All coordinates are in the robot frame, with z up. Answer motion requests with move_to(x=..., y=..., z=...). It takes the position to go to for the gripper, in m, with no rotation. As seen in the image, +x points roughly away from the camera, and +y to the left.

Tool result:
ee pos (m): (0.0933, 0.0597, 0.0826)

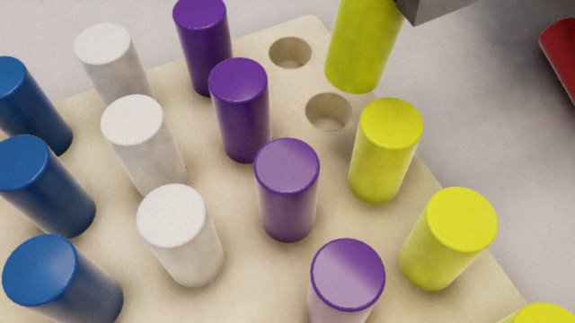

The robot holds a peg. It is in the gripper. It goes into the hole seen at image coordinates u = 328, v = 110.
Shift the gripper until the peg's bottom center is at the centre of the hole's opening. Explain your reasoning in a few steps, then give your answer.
Now at (0.0933, 0.0597, 0.0826)
Move by (0.0080, 0.0050, -0.0274)
x: 0.0933 + 0.0080 = 0.1013
y: 0.0597 + 0.0050 = 0.0647
z: 0.0826 - 0.0274 = 0.0552
Final answer: move_to(x=0.1013, y=0.0647, z=0.0552)
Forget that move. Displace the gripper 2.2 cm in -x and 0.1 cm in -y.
move_to(x=0.0713, y=0.0587, z=0.0826)
